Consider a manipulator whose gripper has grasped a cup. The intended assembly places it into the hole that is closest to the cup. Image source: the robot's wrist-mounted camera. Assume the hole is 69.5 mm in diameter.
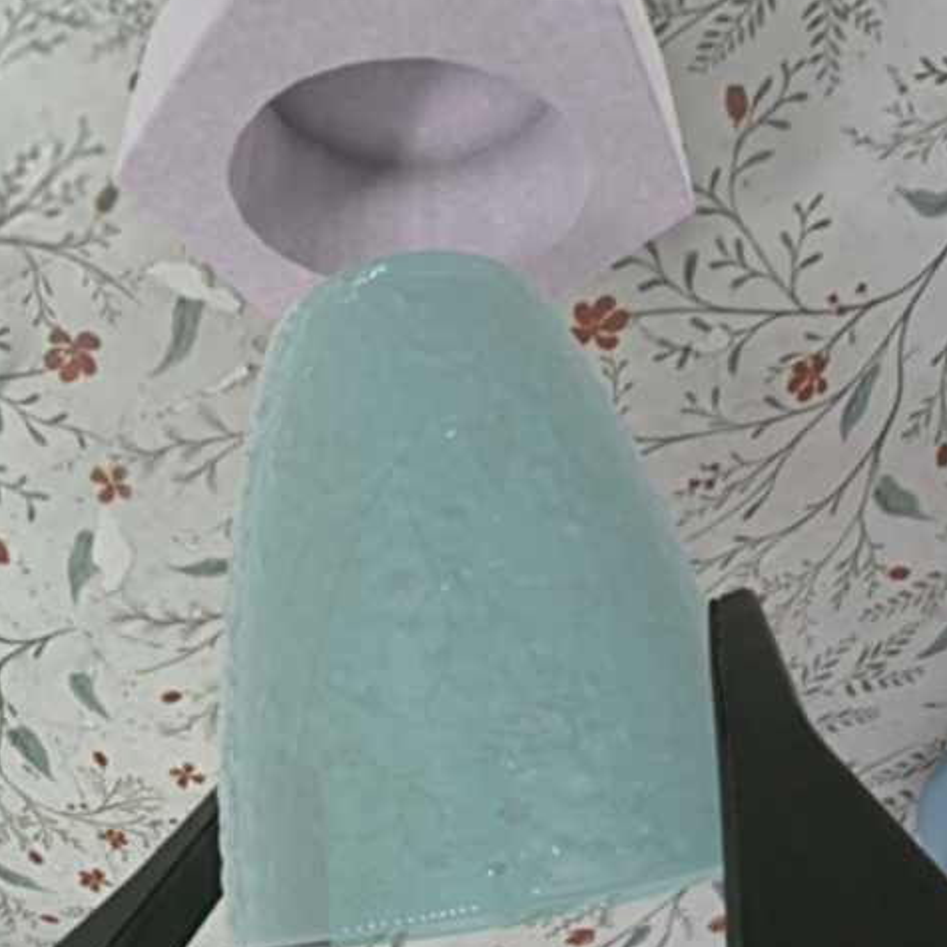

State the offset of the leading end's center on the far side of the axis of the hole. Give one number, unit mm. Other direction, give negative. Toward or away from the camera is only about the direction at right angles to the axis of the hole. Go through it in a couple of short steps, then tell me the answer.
Leading end at (411, 345), hole at (408, 189)
Gap along the axis ≈ 31.2 mm
Pushed straight in, it lands at (412, 210)
Its miss has a component of 20.3 px farther from the camera
Scale that way ≈ 3.2 px/mm
Offset = 20.3 / 3.2 = 6.3 mm
=> 6.3
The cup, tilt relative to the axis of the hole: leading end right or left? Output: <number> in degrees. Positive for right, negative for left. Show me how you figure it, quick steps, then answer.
Leading end at (411, 345)
50 mm back along its center line: (455, 602)
If it were straight, that would be at (410, 617)
The difference has a component of 44.1 px right
At about 6.36 px/mm, that's 44.1 / 6.36 = 6.9 mm
Its tail end leans asin(6.9 / 50) = 8° that way, so its leading end points left
=> -8
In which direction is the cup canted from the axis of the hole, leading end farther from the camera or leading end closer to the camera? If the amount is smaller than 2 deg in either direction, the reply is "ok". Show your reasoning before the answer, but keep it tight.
If it were straight, the cup would be seen about 60° from end-on
It's seen about 53° from end-on
Its tail end leans 60 - 53 = 7° closer to the camera, so its leading end points farther from the camera
=> Farther
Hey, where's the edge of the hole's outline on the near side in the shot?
(409, 56)
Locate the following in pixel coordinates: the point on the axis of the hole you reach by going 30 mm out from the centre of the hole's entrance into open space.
(407, 321)
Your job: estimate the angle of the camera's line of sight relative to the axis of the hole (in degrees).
50 deg
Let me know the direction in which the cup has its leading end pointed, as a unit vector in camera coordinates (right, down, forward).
[-0.14, -0.85, 0.51]
